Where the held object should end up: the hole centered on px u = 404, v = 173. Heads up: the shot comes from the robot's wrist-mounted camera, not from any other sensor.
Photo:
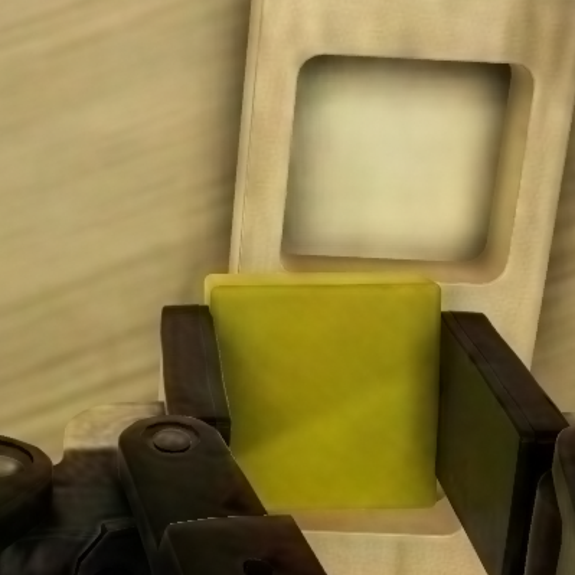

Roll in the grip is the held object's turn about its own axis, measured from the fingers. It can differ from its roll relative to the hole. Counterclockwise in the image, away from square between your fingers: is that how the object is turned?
Yes
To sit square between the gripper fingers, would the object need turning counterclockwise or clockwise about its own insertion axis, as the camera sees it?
Clockwise
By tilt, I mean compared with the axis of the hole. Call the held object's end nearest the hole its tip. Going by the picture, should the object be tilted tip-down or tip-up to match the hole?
tip-up
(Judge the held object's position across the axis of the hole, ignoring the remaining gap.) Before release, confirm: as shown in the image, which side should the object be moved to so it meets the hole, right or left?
Right
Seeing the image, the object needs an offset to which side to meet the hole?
The right
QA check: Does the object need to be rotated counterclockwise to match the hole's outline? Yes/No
No
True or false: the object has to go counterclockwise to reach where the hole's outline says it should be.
False.
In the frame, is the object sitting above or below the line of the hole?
Below
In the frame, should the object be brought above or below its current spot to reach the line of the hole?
Above
